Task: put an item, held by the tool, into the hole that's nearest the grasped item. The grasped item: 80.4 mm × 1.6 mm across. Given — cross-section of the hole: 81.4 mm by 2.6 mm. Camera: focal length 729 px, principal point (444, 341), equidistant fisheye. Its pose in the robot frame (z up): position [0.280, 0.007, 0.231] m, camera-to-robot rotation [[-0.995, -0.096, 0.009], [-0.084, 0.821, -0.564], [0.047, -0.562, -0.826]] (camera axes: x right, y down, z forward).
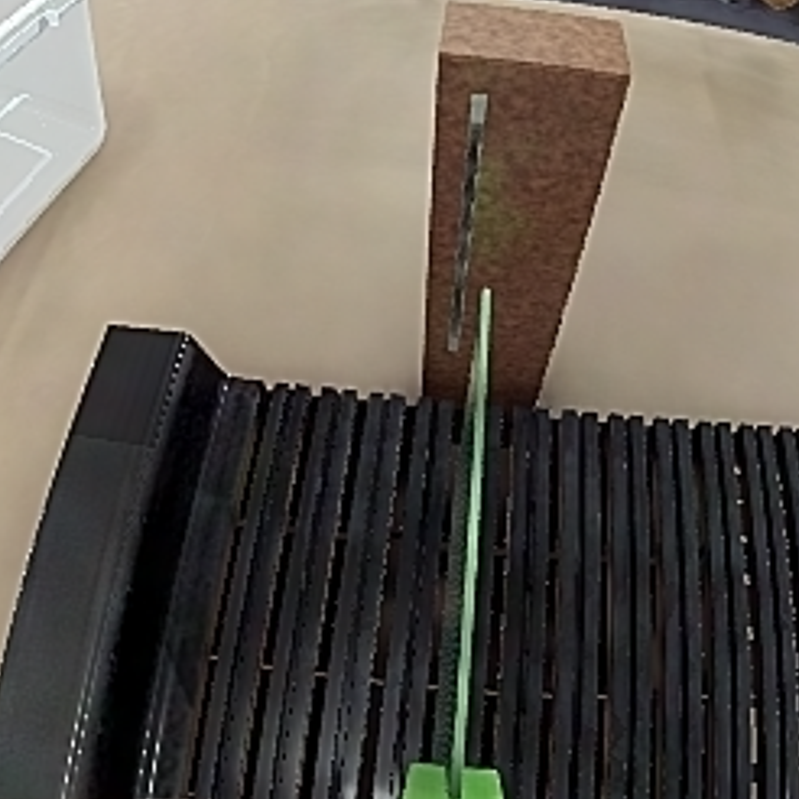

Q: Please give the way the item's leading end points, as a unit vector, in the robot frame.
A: [0.00, -0.99, -0.16]
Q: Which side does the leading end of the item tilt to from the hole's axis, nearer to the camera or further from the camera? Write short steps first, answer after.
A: If it were straight, the item would be seen about 60° from end-on
It's seen about 51° from end-on
Its rear end leans 60 - 51 = 9° nearer to the camera, so its leading end points further from the camera
=> Further
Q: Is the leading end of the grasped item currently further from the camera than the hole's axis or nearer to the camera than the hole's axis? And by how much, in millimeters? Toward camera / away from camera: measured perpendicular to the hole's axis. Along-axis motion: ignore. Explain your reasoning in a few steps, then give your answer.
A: Leading end at (469, 404), hole at (463, 247)
Gap along the axis ≈ 33.2 mm
Pushed straight in, it lands at (477, 301)
Its miss has a component of 52.9 px further from the camera
Scale that way ≈ 2.38 px/mm
Offset = 52.9 / 2.38 = 22.2 mm
=> Further, 22.2 mm
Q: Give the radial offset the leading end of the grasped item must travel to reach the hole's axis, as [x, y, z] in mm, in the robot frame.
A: [5.2, 0.0, 22.1]
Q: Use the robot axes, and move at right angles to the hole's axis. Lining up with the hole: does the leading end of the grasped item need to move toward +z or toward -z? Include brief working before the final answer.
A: Move to the right ≈ -4.7 mm, along [-1.00, 0.00, 0.02]
Move further from the camera ≈ -22.2 mm, along [-0.02, 0.00, -1.00]
z: -4.7 × 0.02 + -22.2 × -1.0 = 22.1 mm
=> +z
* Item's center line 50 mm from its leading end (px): (456, 585)
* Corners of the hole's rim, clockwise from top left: (470, 122), (482, 123), (458, 337), (450, 337)
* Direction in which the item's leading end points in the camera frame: [0.07, -0.72, 0.69]
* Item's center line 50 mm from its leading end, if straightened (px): (453, 596)
